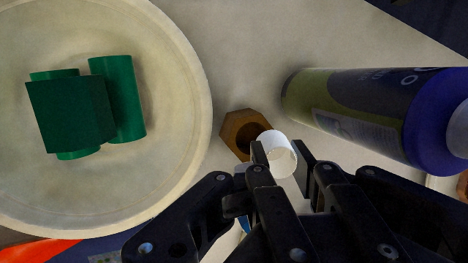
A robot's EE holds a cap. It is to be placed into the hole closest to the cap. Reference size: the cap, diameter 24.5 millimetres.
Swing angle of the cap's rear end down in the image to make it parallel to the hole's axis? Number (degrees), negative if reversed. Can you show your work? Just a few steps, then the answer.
Leading end at [271, 145]
30 mm back along its center line: [280, 162]
If it were straight, that would be at [290, 159]
The difference has a component of 1.7 px down in the image
At about 1.54 px/mm, that's 1.7 / 1.54 = 1.1 mm
Its rear end leans asin(1.1 / 30) = 2° that way, so its leading end points up in the image
So: -2
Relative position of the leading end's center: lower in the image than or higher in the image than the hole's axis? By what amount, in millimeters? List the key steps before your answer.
Leading end at [271, 145], hole at [252, 138]
Gap along the axis ≈ 25.2 mm
Pushed straight in, it lands at [259, 137]
Its miss has a component of 1.1 px up in the image
Scale that way ≈ 1.19 px/mm
Offset = 1.1 / 1.19 = 0.9 mm
So: Higher, 0.9 mm
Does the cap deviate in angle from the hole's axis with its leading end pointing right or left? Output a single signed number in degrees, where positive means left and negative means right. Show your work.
Leading end at [271, 145]
30 mm back along its center line: [280, 162]
If it were straight, that would be at [290, 159]
The difference has a component of 9.8 px left
At about 1.51 px/mm, that's 9.8 / 1.51 = 6.5 mm
Its rear end leans asin(6.5 / 30) = 13° that way, so its leading end points right
So: -13
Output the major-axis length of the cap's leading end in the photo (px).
34 px
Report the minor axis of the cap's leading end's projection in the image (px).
31 px
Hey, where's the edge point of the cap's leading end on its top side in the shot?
[272, 129]
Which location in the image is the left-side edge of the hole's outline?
[235, 139]
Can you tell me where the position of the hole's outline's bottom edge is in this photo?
[251, 154]
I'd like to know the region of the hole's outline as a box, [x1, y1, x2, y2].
[235, 121, 267, 154]
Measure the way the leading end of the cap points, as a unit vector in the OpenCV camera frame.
[-0.04, -0.28, 0.96]
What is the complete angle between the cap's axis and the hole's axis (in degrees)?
13 degrees
